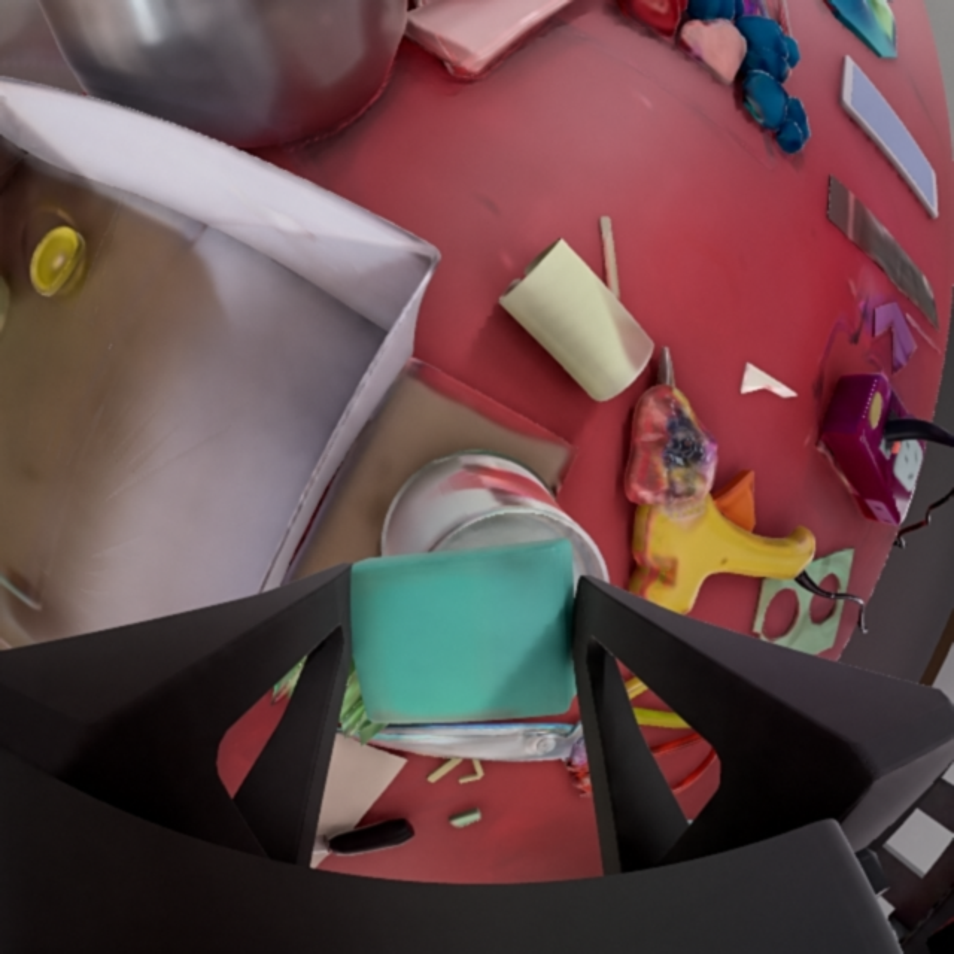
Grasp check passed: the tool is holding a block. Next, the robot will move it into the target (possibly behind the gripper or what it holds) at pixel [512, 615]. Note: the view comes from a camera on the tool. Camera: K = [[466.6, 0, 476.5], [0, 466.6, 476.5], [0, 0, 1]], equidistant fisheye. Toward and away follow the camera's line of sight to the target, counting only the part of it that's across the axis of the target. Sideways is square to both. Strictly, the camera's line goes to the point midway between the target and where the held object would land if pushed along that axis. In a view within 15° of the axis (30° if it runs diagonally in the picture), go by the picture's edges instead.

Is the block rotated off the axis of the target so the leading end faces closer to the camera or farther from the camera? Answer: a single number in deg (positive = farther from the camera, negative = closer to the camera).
5

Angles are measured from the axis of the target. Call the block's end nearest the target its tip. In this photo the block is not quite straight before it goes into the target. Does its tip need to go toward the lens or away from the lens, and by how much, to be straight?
Toward the lens, 5°

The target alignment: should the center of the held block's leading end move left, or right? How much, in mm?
Right, 10.0 mm

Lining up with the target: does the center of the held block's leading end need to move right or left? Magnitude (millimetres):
Right, 10.0 mm

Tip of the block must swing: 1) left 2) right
1

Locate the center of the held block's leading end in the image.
(473, 633)

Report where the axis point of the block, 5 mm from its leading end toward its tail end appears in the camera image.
(474, 643)

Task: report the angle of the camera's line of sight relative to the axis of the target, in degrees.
28°

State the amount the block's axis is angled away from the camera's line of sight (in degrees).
25°

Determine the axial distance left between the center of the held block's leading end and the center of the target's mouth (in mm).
6.8 mm

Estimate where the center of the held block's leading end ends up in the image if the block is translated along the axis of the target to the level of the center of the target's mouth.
(468, 621)

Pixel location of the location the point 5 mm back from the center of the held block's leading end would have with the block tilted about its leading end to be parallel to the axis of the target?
(477, 643)
